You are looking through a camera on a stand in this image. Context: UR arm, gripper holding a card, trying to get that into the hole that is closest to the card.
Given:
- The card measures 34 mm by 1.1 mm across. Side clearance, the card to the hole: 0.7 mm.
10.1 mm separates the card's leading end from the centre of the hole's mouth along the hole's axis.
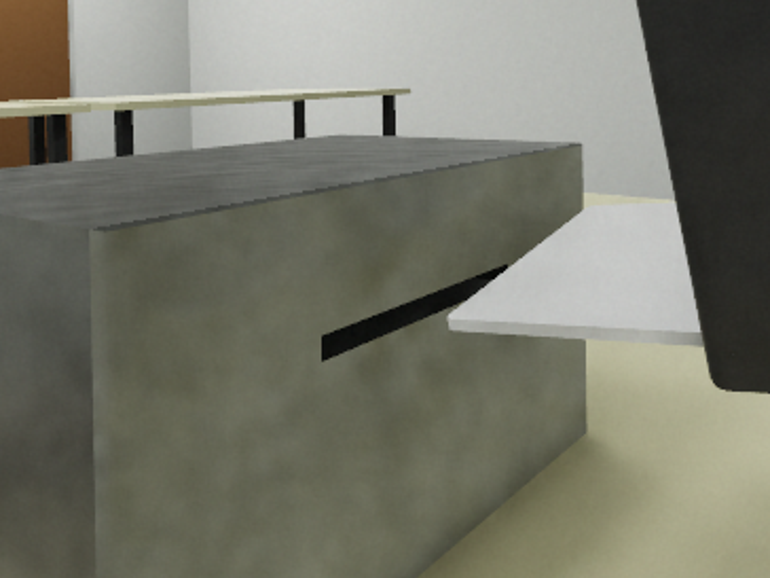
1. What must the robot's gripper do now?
Swing the card's back end 6 degrees down in the image and 2 degrees away from the camera, pivoting on its leading end. Roll it 10 degrees clockwise, as seen from its back end. Move the card 6.5 mm down in the image and 2.5 mm toward the camera. Then guide it straight in.
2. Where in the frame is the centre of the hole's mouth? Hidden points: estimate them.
(428,305)
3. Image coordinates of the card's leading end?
(528,258)
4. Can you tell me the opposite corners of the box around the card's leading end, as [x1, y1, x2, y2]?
[443, 205, 591, 330]
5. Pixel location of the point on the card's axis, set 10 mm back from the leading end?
(617,258)
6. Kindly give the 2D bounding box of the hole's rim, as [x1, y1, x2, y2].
[321, 263, 507, 362]
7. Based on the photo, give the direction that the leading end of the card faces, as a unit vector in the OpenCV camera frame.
[-0.79, 0.12, 0.60]
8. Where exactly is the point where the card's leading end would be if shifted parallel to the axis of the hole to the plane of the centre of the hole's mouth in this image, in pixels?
(448,248)
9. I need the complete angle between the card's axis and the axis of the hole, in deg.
7
